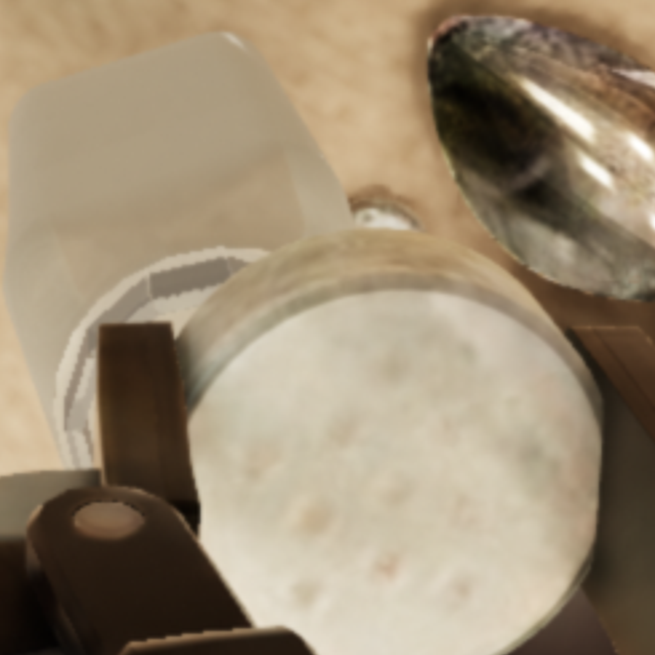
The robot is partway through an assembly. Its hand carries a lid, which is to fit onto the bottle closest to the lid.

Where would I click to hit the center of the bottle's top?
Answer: [225, 433]

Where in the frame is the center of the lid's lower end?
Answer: [358, 424]

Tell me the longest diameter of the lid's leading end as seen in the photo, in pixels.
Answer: 429

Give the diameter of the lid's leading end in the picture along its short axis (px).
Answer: 380

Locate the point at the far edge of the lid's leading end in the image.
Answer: [411, 605]

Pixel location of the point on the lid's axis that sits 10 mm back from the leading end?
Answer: [377, 468]

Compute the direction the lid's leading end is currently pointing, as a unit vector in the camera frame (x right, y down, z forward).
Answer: [-0.01, -0.30, 0.95]

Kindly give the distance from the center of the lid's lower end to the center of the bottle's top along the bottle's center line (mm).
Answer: 23.2

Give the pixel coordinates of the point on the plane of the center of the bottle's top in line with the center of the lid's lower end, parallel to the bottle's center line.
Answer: [324, 339]

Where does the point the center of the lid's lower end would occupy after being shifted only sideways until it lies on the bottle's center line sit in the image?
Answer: [247, 529]

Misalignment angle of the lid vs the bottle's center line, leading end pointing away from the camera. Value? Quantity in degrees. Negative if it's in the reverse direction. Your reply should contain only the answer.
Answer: 0.1

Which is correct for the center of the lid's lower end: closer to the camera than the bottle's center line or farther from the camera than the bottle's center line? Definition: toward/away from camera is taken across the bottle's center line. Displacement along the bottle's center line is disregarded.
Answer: closer

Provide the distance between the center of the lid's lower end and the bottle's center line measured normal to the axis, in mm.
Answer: 15.2
